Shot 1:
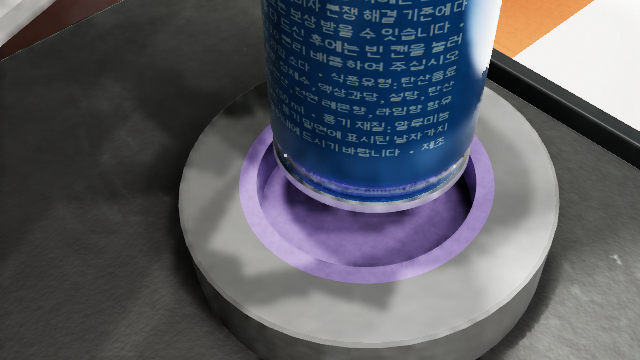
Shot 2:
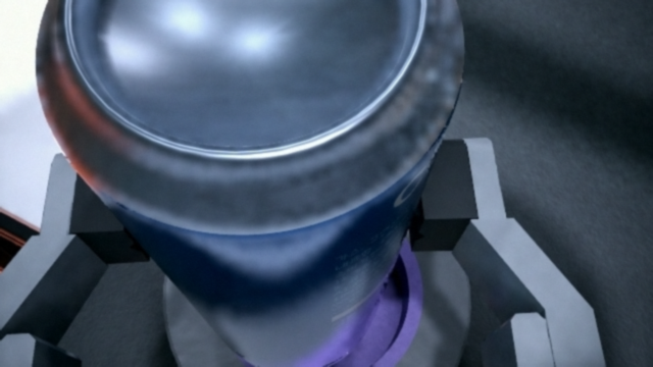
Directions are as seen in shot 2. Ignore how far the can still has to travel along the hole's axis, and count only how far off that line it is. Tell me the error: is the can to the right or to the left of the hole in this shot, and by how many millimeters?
To the left, 8.6 millimeters
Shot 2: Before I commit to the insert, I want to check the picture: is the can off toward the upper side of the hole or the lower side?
It's off toward the lower side in the picture.
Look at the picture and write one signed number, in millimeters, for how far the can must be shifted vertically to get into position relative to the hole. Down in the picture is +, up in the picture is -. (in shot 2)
-1.6 mm
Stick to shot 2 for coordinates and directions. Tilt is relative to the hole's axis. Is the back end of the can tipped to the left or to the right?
left
